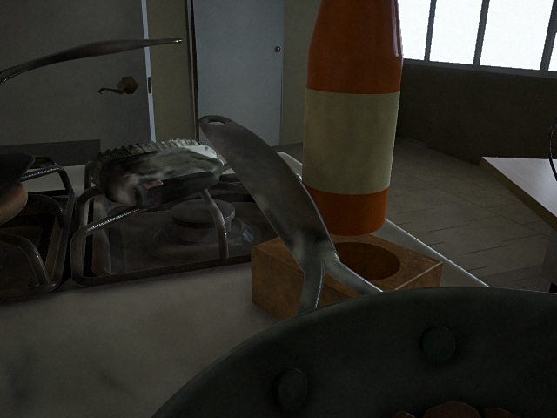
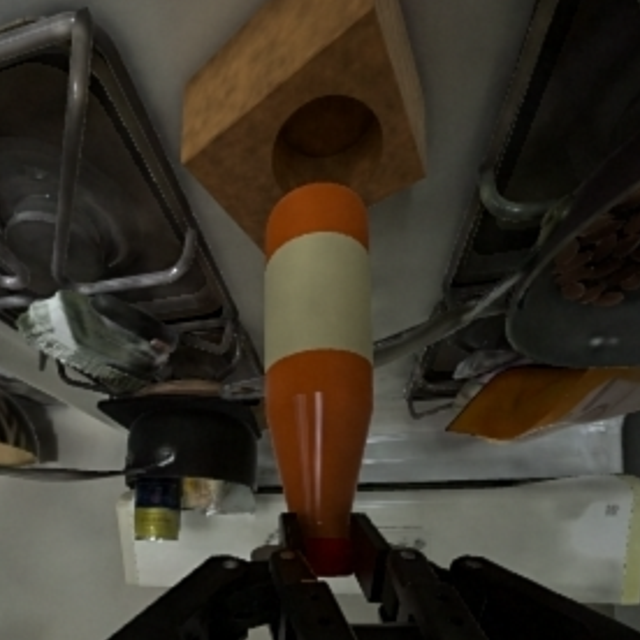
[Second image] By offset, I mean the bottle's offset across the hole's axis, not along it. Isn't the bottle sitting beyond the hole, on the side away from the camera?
Yes

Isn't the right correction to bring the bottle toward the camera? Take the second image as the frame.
Yes

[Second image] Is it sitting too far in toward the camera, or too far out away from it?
Too far out away from it

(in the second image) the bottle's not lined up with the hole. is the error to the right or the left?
to the left

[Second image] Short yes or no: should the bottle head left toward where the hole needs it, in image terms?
No

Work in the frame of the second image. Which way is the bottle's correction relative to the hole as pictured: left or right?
Right
